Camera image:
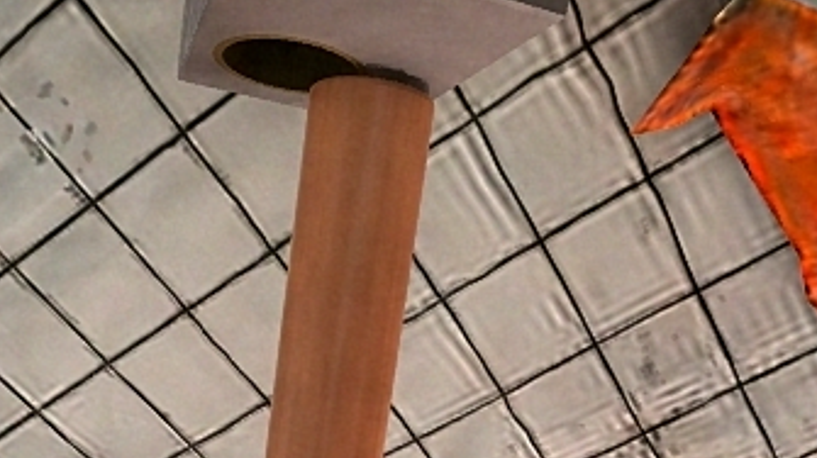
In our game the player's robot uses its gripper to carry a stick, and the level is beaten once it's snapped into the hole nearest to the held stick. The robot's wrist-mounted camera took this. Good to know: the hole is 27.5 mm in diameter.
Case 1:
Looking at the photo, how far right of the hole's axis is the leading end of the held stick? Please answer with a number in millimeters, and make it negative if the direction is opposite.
17.2
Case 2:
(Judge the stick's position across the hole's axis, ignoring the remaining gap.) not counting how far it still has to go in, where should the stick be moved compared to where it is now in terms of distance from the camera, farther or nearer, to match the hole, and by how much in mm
nearer, 4.4 mm
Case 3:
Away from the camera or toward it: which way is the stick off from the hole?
away
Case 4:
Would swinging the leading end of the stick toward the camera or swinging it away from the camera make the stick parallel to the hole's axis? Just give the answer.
away
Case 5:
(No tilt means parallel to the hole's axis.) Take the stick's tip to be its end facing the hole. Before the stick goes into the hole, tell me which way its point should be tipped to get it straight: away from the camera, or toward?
Away
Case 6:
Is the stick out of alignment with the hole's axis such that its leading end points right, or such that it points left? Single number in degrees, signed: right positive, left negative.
0
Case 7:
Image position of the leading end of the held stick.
[372, 94]
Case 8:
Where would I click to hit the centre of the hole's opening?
[291, 67]
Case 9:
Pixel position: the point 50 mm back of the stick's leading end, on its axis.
[340, 336]
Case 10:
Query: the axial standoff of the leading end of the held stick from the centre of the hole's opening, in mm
1.5 mm
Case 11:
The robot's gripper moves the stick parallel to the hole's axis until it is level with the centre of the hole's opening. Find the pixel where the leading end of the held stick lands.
[373, 86]
